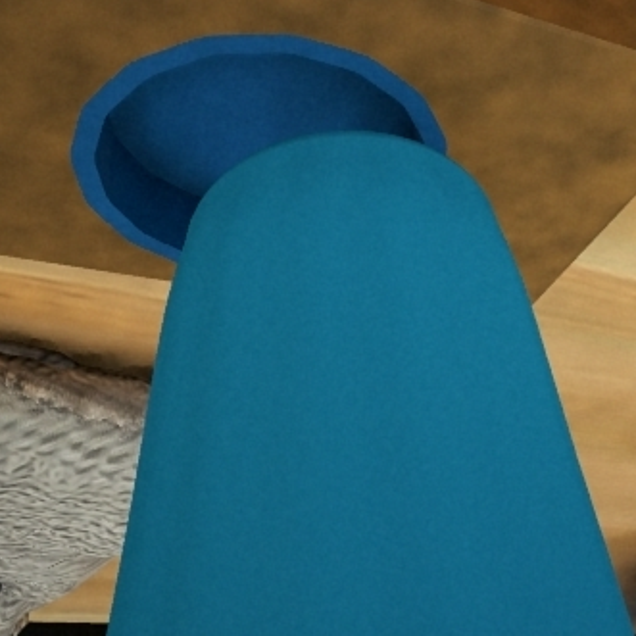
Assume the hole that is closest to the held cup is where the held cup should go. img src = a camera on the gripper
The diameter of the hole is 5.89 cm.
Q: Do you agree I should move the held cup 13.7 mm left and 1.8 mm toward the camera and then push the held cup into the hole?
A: No. Swing the held cup's back end 5° away from the camera, pivoting on its leading end. Then make that move, and guide it straight in.
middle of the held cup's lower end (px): (343,230)
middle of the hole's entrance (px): (266,172)
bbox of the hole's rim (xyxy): [94, 53, 425, 265]
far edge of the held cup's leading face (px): (342,315)
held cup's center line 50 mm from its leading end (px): (361,484)
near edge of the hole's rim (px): (257,51)
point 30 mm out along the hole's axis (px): (265,310)
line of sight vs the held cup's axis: 48°
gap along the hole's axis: 12.4 mm
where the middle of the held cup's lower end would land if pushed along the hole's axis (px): (340,177)
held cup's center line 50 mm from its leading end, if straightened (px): (359,498)
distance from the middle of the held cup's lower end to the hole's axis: 13.8 mm
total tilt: 5°
